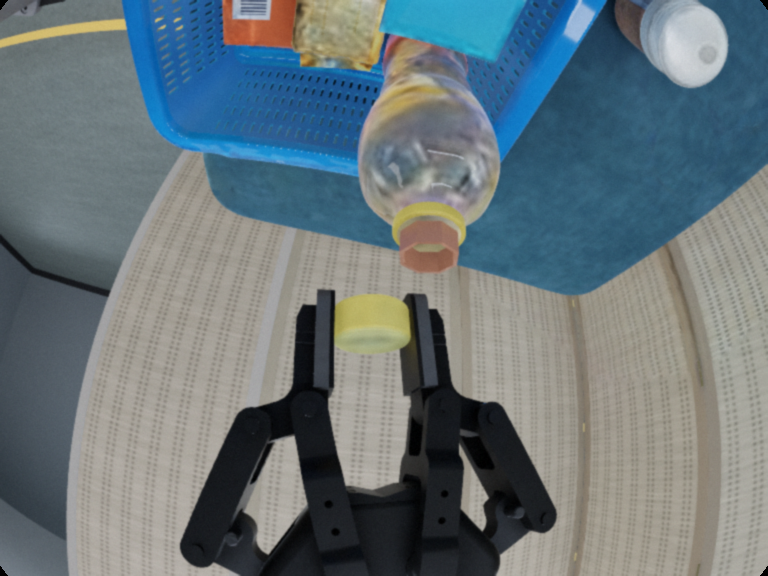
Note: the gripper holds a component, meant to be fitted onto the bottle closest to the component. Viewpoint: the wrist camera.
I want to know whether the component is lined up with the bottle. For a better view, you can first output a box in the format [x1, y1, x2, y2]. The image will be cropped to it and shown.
[210, 180, 500, 470]
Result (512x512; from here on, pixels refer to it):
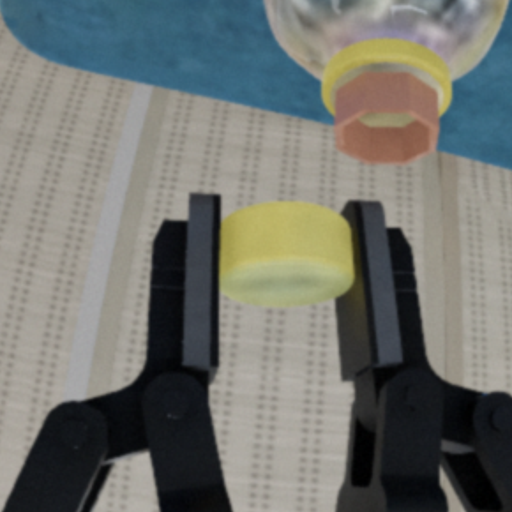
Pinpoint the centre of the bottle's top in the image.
(386, 139)
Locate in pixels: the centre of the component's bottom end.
(283, 229)
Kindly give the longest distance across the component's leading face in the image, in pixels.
133 px
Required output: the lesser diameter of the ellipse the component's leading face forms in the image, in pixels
56 px
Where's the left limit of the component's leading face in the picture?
(217, 232)
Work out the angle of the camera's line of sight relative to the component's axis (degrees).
65 degrees
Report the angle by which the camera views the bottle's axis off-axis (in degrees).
57 degrees
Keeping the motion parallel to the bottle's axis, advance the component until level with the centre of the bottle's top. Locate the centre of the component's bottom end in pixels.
(290, 157)
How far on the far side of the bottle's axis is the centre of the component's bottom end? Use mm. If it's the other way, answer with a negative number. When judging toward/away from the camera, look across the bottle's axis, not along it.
11
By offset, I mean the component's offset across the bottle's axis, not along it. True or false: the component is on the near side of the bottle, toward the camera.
False
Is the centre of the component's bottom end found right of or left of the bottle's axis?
Left
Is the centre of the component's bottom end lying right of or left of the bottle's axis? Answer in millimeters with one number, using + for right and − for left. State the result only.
-21
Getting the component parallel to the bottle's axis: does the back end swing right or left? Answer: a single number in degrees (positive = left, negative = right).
7
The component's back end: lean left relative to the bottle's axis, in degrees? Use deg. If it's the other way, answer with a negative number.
-7
